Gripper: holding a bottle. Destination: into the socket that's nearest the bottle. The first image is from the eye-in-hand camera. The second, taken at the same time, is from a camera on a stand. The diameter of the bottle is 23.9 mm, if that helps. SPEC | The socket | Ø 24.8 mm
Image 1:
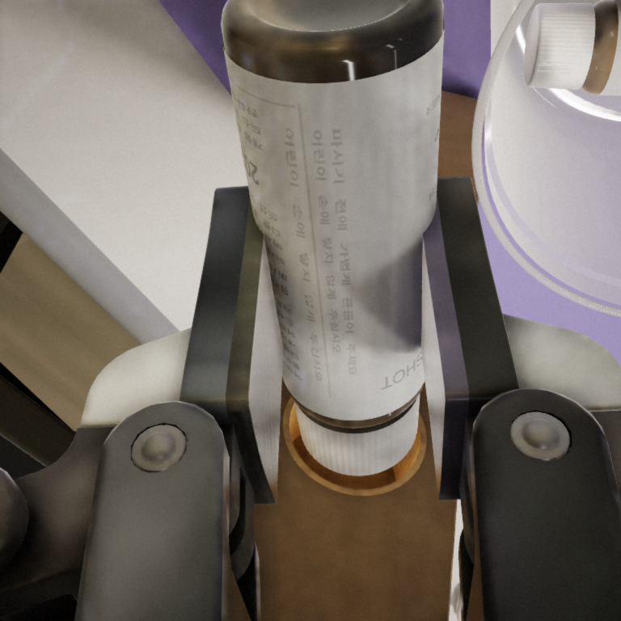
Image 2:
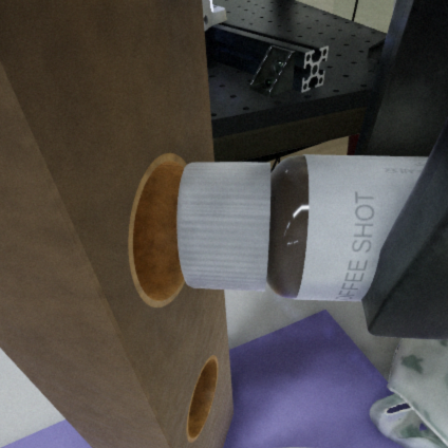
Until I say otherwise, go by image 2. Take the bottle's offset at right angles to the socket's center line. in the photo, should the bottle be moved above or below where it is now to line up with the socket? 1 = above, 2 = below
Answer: 2

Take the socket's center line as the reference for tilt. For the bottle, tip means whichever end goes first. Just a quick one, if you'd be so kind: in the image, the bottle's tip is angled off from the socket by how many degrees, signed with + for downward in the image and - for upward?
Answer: +7°

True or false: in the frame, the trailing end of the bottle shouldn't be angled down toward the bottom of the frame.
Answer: False

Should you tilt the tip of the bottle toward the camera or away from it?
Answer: away

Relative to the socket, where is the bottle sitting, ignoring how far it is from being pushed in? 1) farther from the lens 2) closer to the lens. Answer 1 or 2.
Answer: 2

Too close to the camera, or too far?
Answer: Too close.

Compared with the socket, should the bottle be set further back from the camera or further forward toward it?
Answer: Further back
